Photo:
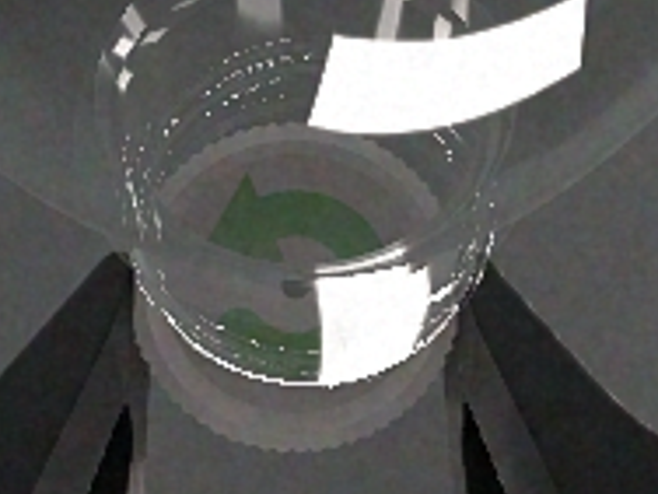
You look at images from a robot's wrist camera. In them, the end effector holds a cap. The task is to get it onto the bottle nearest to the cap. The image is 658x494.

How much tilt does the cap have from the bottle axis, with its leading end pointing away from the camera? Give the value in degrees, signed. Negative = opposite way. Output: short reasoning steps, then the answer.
Leading end at [294, 287]
10 mm back along its center line: [295, 285]
If it were straight, that would be at [297, 330]
The difference has a component of 40.5 px further from the camera
At about 8.85 px/mm, that's 40.5 / 8.85 = 4.6 mm
Its back end leans asin(4.6 / 10) = 27° that way, so its leading end points nearer to the camera
Final answer: -27

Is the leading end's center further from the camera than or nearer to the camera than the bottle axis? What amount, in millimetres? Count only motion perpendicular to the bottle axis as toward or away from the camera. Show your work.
Leading end at [294, 287], bottle at [309, 231]
Gap along the axis ≈ 13.9 mm
Pushed straight on, it lands at [290, 215]
Its miss has a component of 17.1 px further from the camera
Scale that way ≈ 10.52 px/mm
Offset = 17.1 / 10.52 = 1.6 mm
Final answer: 1.6 mm further
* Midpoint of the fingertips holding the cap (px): [295, 298]
